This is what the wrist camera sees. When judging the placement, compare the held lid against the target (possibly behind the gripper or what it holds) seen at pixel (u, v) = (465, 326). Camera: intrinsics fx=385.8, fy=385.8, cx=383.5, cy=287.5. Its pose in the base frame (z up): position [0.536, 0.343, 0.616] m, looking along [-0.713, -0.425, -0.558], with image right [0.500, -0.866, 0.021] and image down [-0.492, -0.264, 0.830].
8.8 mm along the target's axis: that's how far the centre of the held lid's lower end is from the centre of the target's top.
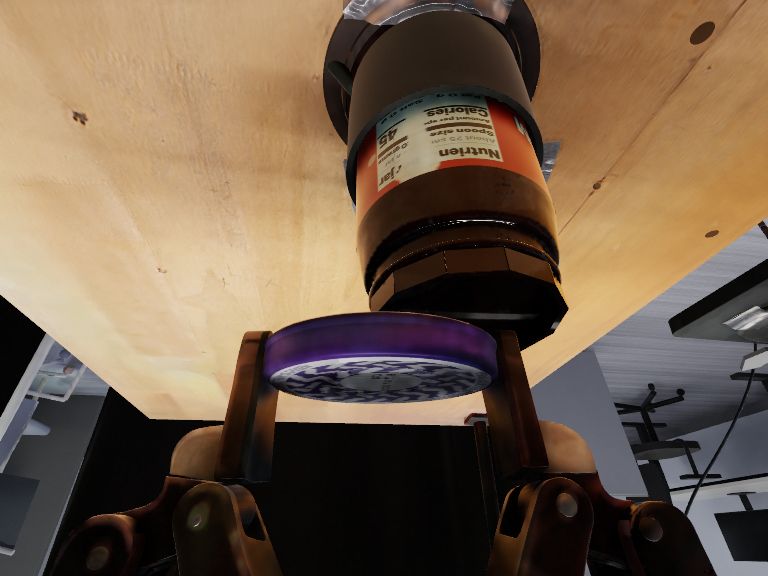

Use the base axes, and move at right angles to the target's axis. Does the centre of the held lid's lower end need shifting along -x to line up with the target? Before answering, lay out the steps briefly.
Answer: Move right ≈ 26.5 mm, along [0.60, -0.80, 0.00]
Move to the far side ≈ 4.2 mm, along [-0.80, -0.60, 0.00]
x: 26.5 × 0.6 + 4.2 × -0.8 = 12.5 mm
So: No

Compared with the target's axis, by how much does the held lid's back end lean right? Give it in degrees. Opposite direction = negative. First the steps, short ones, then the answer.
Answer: Leading end at [381, 353]
10 mm back along its center line: [380, 386]
If it were straight, that would be at [381, 385]
The difference has a component of 1.3 px left
At about 3.46 px/mm, that's 1.3 / 3.46 = 0.4 mm
Its back end leans asin(0.4 / 10) = 2° that way, so its leading end points right
So: -2

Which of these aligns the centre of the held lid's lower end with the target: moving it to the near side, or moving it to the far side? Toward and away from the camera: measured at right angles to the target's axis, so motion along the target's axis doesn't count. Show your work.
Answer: Leading end at [381, 353], target at [465, 326]
Gap along the axis ≈ 8.8 mm
Pushed straight on, it lands at [380, 327]
Its miss has a component of 6.3 px to the near side
Scale that way ≈ 1.5 px/mm
Offset = 6.3 / 1.5 = 4.2 mm
So: Far side

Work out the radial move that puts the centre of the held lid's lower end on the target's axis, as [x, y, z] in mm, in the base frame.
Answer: [12.6, -23.6, 0.0]

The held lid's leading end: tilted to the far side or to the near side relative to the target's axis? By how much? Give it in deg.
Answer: 8° to the near side

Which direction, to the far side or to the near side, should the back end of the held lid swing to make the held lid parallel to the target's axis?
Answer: Near side

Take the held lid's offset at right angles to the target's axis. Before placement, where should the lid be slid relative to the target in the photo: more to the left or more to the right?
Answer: It should be slid more to the right.

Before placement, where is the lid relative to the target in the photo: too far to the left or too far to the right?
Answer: It's too far to the left.
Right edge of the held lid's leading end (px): [495, 348]
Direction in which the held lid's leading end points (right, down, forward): [0.00, -0.90, 0.43]
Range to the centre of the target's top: 12.5 cm
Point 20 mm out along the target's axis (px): [475, 388]
